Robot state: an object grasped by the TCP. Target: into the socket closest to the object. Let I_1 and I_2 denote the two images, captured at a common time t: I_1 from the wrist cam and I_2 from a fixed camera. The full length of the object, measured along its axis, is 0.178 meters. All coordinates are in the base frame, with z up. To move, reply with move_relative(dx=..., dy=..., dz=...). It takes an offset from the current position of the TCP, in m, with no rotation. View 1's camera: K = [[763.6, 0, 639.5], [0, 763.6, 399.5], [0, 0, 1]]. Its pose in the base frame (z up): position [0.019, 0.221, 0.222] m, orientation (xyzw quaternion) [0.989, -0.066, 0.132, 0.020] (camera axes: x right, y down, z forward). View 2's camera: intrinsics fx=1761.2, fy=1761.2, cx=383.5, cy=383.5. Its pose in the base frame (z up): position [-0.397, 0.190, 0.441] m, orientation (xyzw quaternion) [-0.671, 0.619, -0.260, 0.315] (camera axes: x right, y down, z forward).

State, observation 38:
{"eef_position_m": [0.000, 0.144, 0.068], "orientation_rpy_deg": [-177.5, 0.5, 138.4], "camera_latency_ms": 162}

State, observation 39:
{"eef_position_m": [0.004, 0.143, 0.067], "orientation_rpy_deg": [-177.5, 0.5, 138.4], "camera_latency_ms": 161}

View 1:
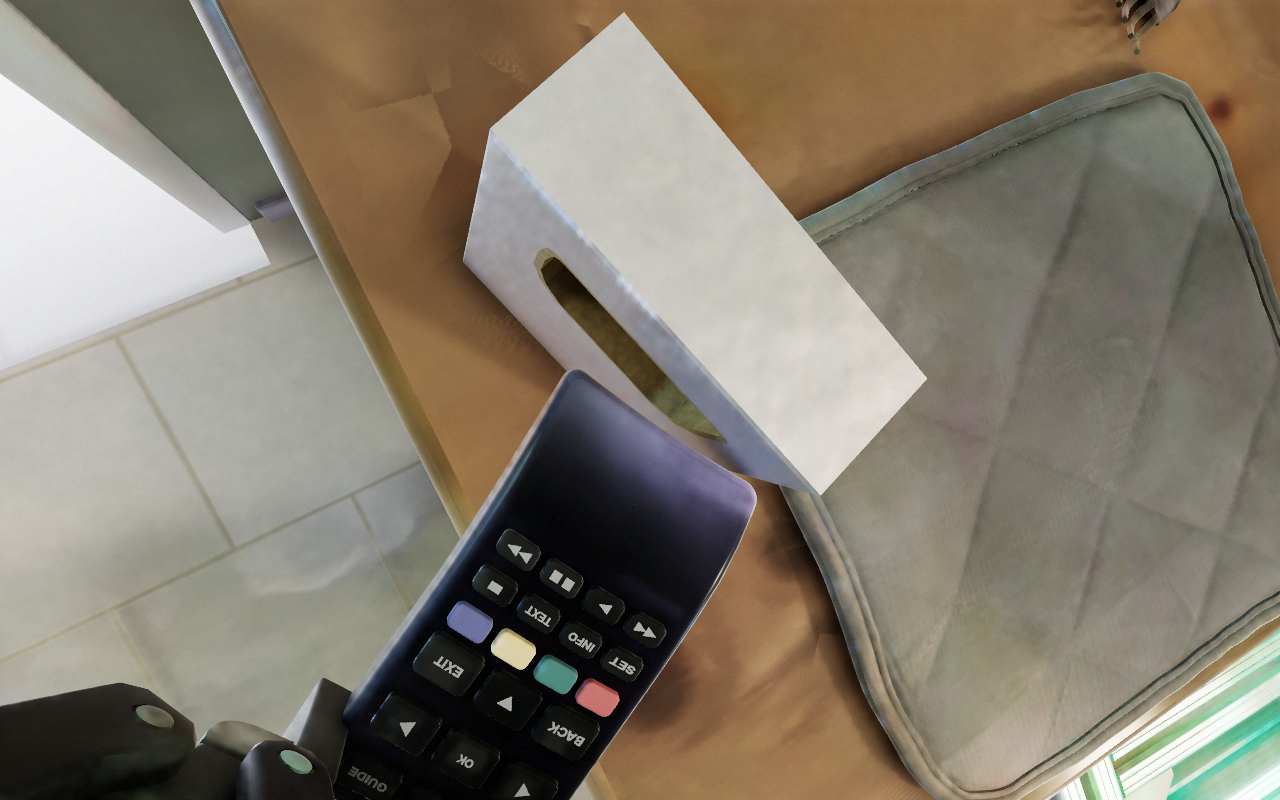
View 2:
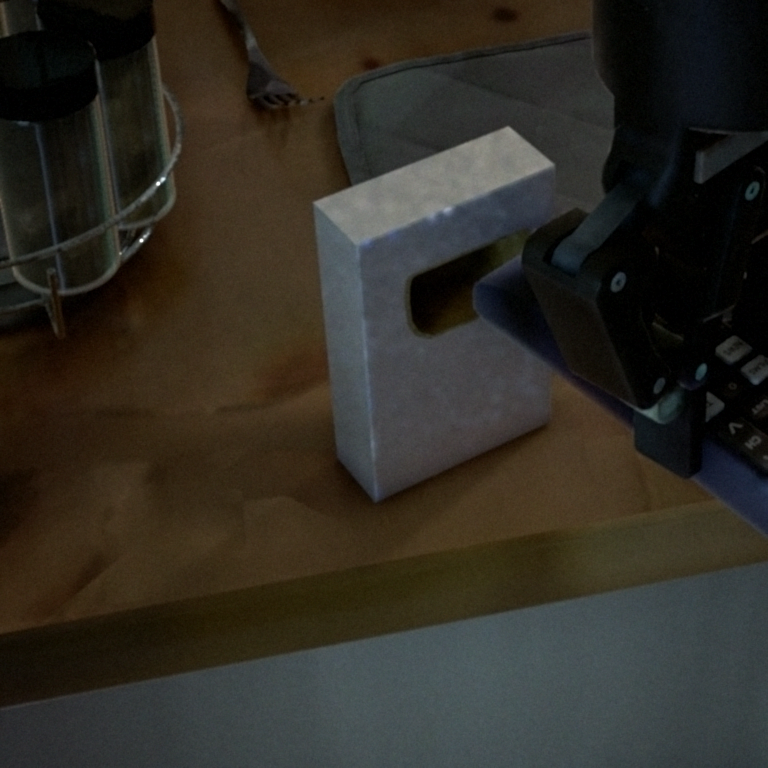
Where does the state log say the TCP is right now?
[0.004, 0.143, 0.067]
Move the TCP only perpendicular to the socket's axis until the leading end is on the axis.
move_relative(dx=-0.009, dy=0.013, dz=-0.005)
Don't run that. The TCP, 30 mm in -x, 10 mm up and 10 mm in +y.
move_relative(dx=-0.030, dy=0.010, dz=0.010)
